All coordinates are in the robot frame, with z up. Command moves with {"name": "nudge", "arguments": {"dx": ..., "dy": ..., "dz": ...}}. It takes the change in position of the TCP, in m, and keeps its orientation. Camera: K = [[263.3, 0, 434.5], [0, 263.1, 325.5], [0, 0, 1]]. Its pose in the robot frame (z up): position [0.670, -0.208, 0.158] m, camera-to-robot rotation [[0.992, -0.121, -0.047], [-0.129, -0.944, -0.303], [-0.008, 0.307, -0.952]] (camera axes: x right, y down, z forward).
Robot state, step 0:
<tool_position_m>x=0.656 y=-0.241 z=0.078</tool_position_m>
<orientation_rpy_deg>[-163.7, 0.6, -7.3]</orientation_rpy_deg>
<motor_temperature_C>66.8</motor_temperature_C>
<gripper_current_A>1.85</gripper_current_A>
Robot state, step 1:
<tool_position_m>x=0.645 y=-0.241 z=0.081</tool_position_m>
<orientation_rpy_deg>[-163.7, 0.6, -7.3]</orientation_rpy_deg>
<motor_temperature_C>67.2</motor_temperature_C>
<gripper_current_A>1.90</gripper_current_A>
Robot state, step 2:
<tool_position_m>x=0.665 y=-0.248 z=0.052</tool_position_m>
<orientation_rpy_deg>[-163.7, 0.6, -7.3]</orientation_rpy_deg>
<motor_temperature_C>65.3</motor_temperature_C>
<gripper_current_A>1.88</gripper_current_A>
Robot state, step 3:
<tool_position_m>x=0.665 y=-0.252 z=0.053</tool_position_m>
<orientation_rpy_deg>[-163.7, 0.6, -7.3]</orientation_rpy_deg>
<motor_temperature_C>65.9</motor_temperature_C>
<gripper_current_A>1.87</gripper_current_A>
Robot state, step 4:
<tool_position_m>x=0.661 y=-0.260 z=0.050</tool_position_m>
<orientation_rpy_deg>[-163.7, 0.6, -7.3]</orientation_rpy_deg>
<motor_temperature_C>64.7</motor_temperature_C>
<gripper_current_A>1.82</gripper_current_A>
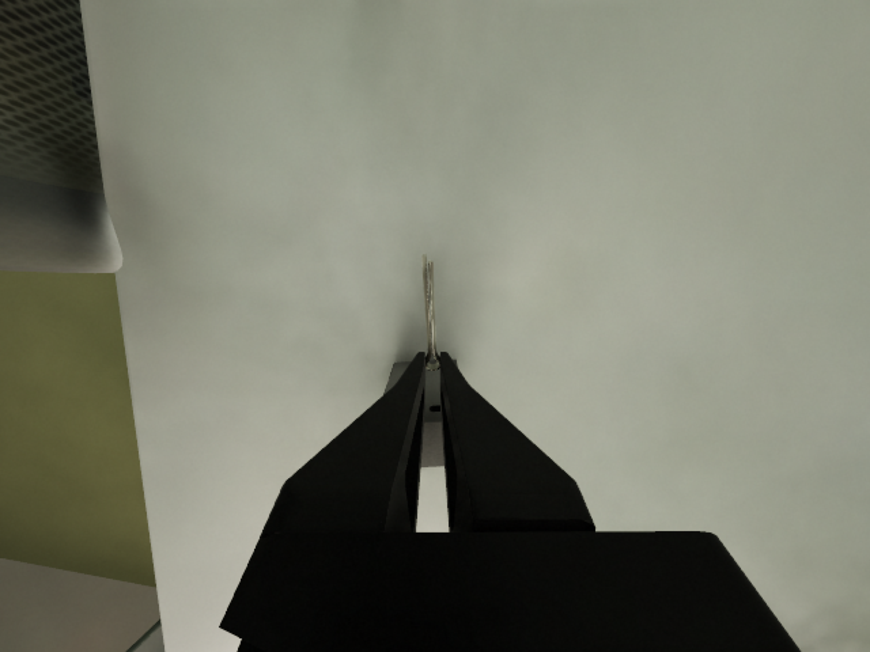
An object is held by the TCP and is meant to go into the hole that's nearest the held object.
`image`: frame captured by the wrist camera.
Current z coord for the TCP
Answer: 0.050
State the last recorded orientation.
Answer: [-163.7, 0.6, -7.3]
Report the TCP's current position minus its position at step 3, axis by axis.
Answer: x=-0.004 y=-0.008 z=-0.003
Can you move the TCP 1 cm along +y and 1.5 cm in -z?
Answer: {"name": "nudge", "arguments": {"dx": 0.000, "dy": 0.010, "dz": -0.015}}
